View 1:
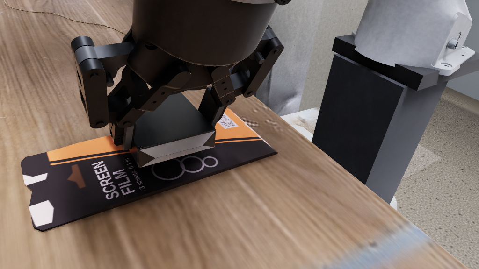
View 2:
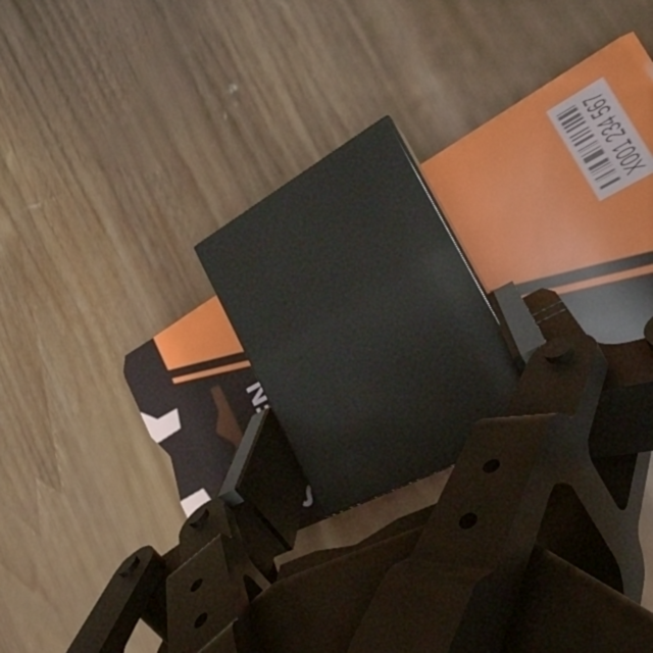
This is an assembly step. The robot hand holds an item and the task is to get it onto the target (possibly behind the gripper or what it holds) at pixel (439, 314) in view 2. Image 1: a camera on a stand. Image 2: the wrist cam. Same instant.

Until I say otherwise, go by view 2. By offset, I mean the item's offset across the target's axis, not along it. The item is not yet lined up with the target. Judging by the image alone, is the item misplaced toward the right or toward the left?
Toward the left

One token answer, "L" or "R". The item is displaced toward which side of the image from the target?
L

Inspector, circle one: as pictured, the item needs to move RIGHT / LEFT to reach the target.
Right

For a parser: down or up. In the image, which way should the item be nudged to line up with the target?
up

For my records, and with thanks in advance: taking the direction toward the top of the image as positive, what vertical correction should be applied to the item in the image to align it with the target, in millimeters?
+2 mm

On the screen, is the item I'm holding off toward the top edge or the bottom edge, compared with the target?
bottom
